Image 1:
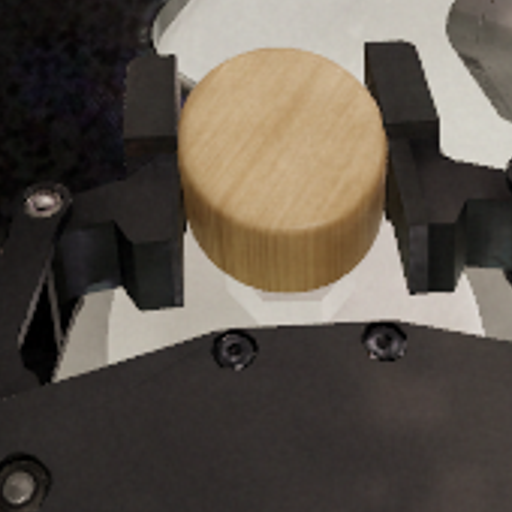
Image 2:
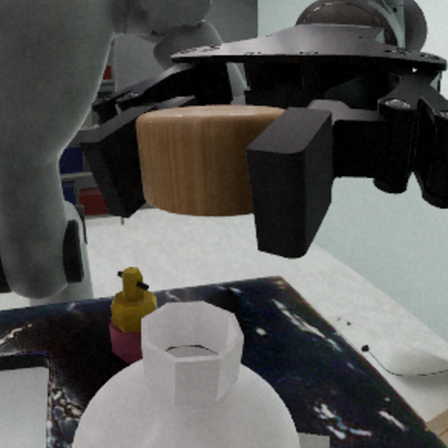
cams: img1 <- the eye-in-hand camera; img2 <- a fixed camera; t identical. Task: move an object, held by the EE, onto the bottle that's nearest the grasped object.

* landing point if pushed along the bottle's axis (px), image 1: (286, 273)
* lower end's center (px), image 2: (217, 190)
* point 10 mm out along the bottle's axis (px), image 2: (191, 290)
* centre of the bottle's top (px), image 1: (288, 231)
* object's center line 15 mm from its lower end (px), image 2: (214, 117)
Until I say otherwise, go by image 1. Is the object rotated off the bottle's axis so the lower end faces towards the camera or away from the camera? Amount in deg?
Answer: towards, 6°
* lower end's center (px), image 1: (282, 194)
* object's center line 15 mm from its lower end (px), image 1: (280, 136)
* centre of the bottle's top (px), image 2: (190, 328)
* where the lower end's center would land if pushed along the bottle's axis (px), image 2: (210, 315)
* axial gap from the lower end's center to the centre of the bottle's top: 30 mm
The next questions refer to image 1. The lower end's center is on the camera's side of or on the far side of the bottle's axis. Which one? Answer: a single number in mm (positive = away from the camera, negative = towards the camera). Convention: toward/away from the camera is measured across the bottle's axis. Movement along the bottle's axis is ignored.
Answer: -7
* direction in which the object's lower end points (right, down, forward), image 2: [0.07, 0.83, 0.55]
